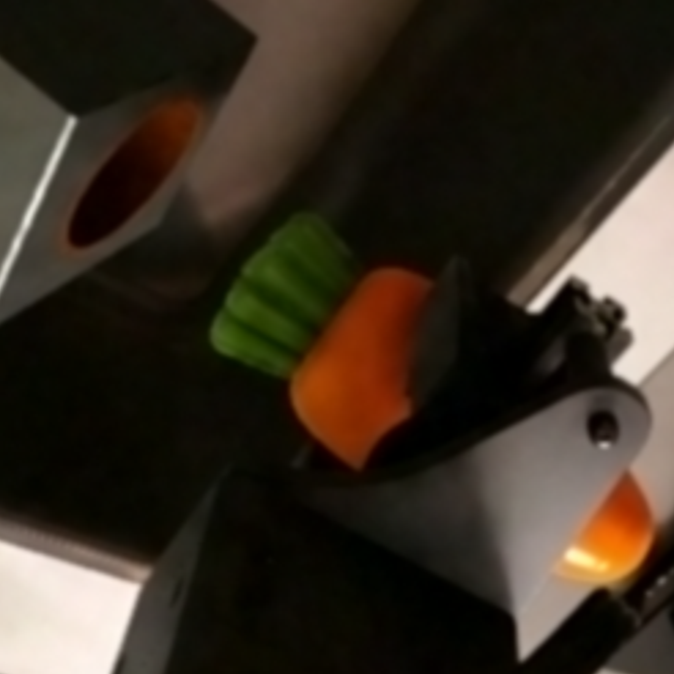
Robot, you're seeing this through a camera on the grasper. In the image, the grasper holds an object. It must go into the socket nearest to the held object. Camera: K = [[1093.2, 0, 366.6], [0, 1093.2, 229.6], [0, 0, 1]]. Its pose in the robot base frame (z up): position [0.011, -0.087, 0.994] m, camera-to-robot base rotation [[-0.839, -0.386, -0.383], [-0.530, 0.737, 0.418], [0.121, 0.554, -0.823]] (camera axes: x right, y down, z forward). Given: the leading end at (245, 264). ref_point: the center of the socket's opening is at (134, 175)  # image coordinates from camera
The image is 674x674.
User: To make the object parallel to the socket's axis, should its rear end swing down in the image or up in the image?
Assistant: down

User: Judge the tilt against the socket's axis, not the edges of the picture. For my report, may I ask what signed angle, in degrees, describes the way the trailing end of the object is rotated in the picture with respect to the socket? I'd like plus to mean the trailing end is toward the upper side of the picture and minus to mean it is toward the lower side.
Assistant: +3°

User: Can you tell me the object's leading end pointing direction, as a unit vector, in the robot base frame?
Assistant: [0.89, 0.02, -0.46]

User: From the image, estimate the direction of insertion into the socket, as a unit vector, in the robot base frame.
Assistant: [0.85, 0.00, -0.53]

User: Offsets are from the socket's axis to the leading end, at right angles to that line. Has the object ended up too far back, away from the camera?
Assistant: No

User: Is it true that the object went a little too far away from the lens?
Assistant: No

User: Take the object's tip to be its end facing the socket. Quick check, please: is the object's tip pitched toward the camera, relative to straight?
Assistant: Yes

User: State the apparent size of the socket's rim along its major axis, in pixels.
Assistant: 187

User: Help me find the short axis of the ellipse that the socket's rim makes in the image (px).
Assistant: 57

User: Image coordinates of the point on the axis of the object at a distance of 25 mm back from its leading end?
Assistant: (351, 342)

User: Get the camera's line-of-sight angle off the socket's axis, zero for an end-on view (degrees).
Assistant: 72

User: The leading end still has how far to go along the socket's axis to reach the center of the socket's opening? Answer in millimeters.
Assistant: 29.2 mm

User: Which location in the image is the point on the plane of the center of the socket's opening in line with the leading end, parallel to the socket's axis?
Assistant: (130, 169)
